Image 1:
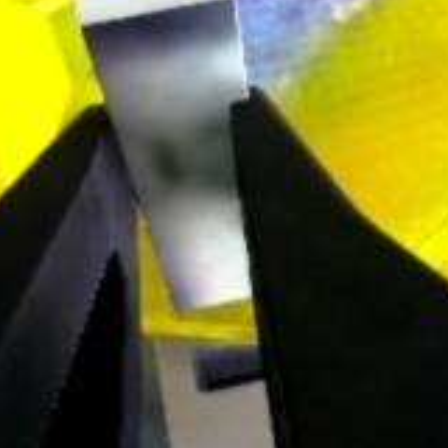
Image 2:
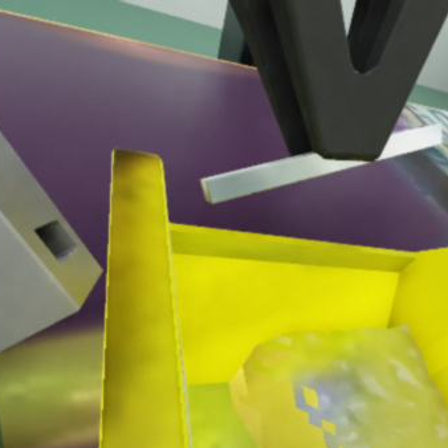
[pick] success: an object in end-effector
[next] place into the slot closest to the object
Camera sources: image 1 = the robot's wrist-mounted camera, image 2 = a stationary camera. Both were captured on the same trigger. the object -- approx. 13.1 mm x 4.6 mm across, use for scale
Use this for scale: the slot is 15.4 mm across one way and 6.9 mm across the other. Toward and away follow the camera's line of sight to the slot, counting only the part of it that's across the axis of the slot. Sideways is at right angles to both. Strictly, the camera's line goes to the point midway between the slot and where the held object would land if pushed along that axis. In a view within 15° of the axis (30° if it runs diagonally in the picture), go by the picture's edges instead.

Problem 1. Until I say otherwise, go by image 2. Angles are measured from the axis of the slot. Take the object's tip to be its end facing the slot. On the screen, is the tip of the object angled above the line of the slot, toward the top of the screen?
Yes
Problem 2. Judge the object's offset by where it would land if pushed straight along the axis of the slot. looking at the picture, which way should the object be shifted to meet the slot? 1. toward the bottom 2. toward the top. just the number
2
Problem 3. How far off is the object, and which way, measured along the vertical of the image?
4 mm toward the bottom
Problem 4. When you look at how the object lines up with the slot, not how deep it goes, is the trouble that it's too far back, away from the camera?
Yes
